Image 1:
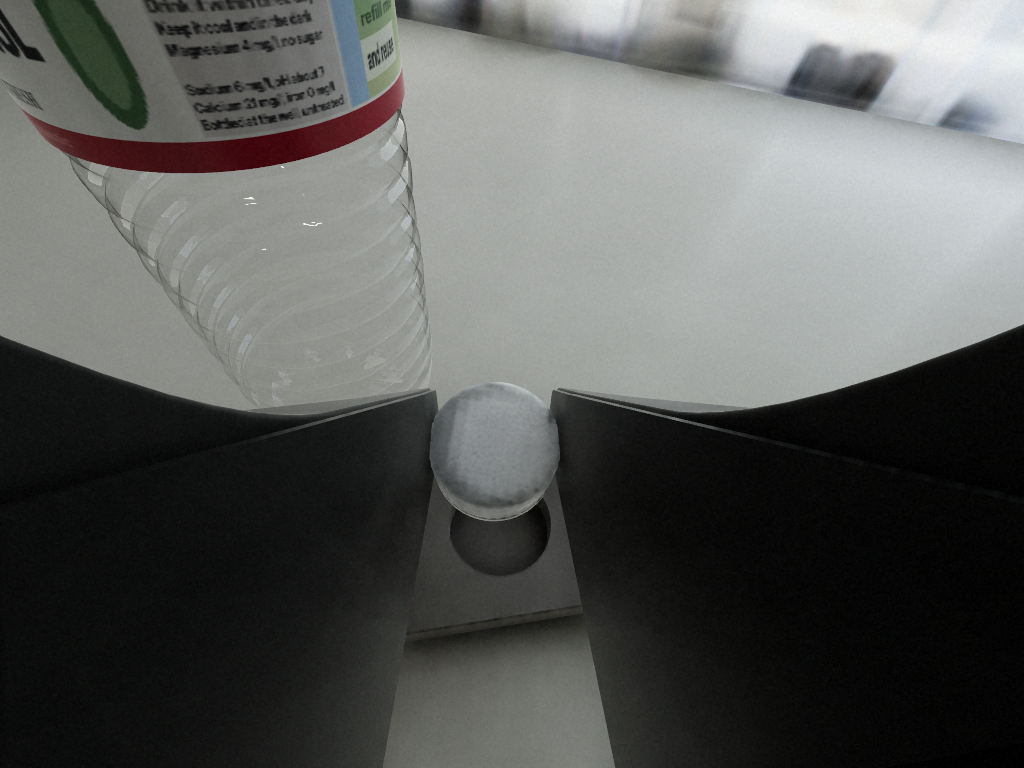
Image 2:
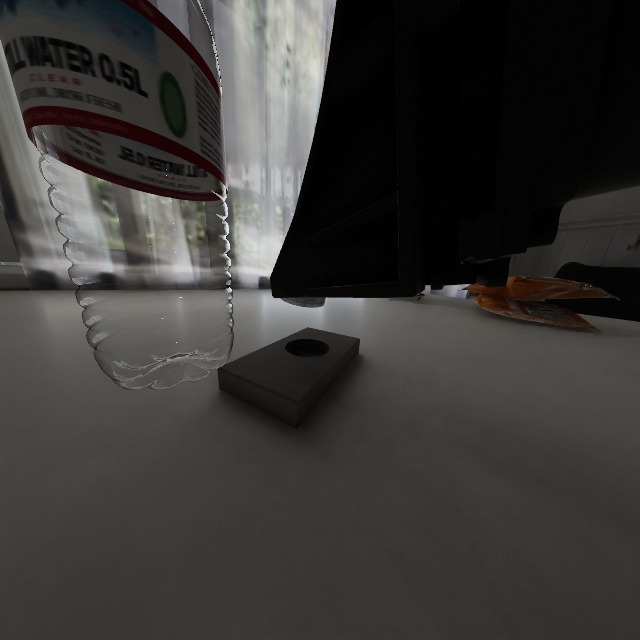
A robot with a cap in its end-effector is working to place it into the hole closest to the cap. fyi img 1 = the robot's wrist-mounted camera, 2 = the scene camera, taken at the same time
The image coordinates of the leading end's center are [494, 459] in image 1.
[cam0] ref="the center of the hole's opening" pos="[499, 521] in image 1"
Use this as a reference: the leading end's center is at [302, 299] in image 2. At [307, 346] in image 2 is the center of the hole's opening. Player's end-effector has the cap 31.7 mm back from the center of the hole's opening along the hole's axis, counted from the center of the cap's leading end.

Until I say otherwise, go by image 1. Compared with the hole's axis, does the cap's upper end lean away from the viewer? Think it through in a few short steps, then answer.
If it were straight, the cap would be seen about 27° from end-on
It's seen about 16° from end-on
Its upper end leans 27 - 16 = 11° toward the viewer, so its leading end points away from the viewer
=> No

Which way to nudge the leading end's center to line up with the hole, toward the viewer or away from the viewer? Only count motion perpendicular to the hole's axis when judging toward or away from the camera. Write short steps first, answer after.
Image 1: leading end at [494, 459], hole at [499, 521]
Image 2: leading end at [302, 299], hole at [307, 346]
Let g be the gap along the axis, d the offset away from image 1's camera, and s the offset to the right in image 1
s ≈ -2.8 mm
In image 1 it looks 13.8 mm out along the axis: 0.33 g + 0.94 d + 0.03 s = 13.8
In image 2 it looks 29.3 mm out along the axis: 0.92 g + 0.27 d + 0.29 s = 29.3
Solving: g = 31.7 mm, d = 3.7 mm
=> Toward
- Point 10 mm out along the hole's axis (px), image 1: [501, 508]
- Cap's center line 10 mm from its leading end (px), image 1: [494, 446]
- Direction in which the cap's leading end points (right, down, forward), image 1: [-0.05, 0.44, 0.90]
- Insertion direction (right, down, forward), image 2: [-0.06, 0.96, 0.26]
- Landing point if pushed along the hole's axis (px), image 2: [300, 346]
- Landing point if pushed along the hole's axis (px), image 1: [491, 508]
